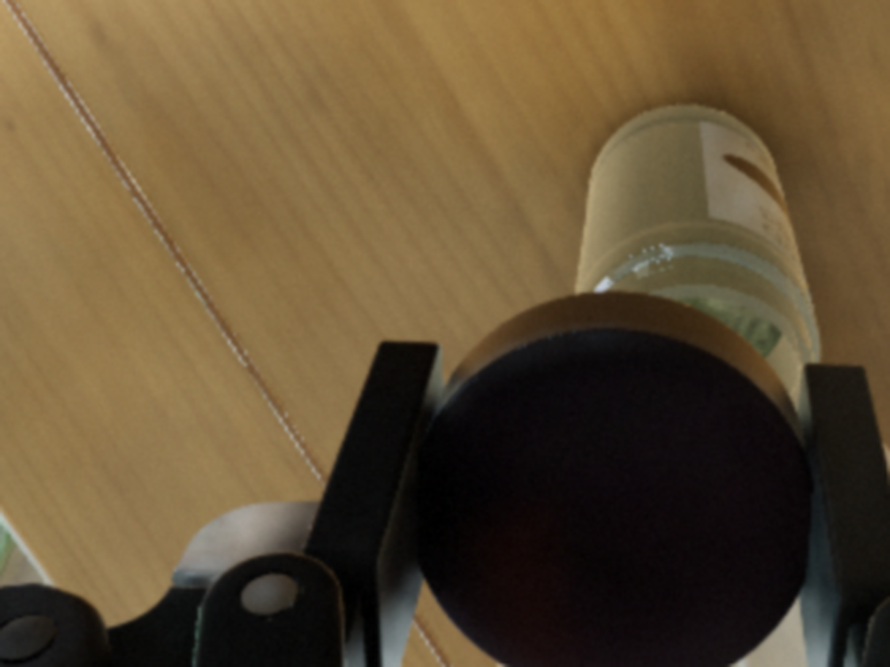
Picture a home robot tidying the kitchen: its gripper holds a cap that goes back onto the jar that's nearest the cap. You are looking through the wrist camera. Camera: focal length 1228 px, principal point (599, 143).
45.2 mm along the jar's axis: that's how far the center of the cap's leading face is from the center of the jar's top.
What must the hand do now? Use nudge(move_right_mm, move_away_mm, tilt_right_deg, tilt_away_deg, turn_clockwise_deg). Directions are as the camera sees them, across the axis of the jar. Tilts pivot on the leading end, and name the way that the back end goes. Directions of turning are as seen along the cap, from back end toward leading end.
nudge(10.6, 17.7, 0, 6, 0)
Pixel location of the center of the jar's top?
(695, 396)
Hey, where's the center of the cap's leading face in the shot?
(615, 468)
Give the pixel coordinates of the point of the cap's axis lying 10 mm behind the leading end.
(612, 513)
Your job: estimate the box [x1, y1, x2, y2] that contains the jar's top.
[572, 285, 818, 500]
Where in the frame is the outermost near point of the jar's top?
(695, 283)
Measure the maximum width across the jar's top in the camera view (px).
248 px
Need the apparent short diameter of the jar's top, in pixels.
212 px
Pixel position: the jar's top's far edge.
(694, 501)
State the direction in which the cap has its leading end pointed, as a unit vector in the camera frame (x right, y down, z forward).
[0.05, -0.24, 0.97]
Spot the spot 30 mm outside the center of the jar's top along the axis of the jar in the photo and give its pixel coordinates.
(701, 515)
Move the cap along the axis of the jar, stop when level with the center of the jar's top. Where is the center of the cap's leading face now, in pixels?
(625, 294)
